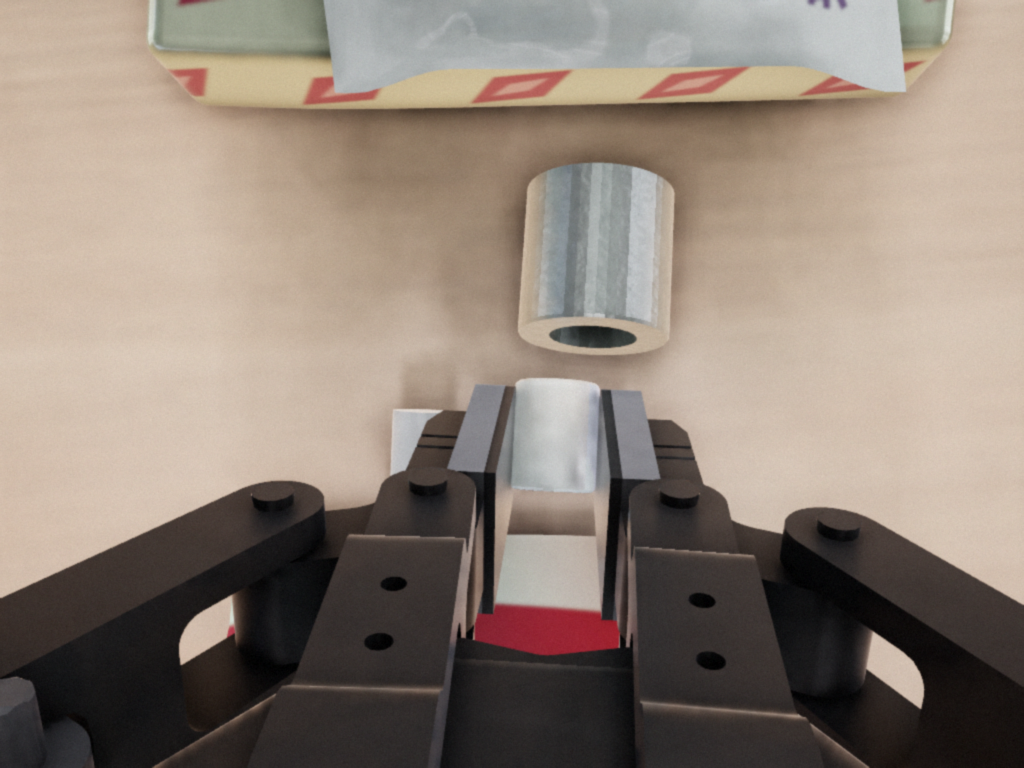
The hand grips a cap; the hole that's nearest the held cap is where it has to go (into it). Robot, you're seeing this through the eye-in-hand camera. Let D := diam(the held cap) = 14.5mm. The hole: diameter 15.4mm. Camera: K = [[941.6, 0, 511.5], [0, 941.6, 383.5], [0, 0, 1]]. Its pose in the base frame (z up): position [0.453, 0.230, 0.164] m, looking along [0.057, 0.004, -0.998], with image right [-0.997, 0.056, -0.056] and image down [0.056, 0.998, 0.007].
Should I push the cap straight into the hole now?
No. Tilt the cap's back end 6.2° nearer to the camera, pivoting on its leading end. Move the cap 6 mm to the right and 3 mm further from the camera. Then slide it straight in.

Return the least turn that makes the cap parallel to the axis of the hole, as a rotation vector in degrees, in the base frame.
[6, -1, -1]

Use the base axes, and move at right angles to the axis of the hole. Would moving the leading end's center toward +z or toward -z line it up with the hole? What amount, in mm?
-z, 3 mm

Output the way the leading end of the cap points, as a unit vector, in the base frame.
[-0.10, -0.99, -0.10]

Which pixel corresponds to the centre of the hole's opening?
[592, 337]

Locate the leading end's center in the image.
[557, 382]

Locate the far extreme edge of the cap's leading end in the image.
[558, 386]

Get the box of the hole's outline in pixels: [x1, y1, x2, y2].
[548, 325, 636, 348]

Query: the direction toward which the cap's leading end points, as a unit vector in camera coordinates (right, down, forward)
[0.05, -0.99, 0.09]

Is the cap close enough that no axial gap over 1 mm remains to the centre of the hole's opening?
no

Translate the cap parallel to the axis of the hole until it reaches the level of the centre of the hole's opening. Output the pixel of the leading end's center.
[560, 331]
